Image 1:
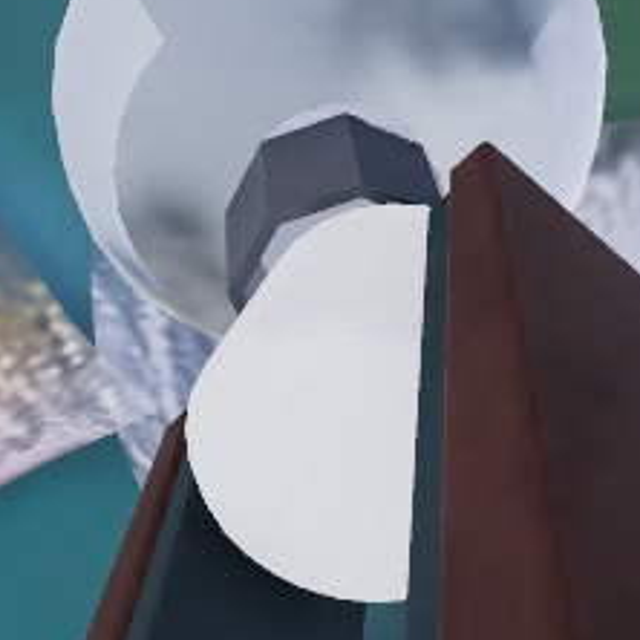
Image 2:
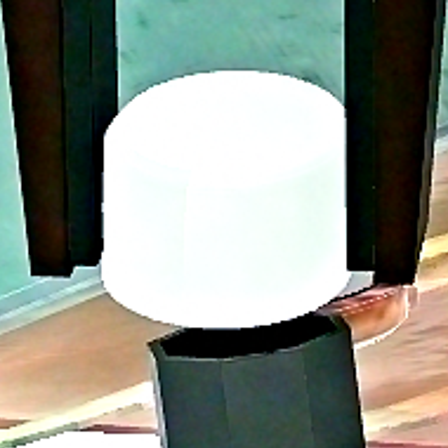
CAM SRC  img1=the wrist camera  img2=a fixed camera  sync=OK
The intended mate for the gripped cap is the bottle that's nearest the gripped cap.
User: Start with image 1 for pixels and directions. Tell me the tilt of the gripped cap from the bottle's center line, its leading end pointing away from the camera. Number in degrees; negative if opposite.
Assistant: +7
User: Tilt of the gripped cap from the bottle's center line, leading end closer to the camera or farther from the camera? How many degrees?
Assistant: 7° farther
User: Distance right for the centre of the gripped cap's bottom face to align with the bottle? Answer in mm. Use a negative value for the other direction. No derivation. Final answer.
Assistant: -3.9
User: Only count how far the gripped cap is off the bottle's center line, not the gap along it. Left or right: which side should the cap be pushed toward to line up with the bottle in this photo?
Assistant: left
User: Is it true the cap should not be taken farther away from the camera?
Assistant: Yes
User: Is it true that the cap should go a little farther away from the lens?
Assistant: No
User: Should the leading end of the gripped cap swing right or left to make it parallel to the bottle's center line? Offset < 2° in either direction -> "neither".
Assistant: left
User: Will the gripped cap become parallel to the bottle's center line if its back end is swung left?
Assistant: no
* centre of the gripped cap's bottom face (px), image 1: [407, 342]
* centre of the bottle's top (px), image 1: [352, 290]
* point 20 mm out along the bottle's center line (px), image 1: [380, 432]
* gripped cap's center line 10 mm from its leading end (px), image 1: [390, 408]
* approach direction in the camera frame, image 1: [-0.15, -0.47, 0.87]
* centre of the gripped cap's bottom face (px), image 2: [226, 268]
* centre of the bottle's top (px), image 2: [246, 335]
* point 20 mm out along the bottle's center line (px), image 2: [223, 159]
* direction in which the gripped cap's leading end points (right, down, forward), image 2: [0.06, 0.83, 0.55]
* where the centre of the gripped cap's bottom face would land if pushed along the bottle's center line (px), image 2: [234, 329]
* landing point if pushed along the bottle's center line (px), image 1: [396, 298]
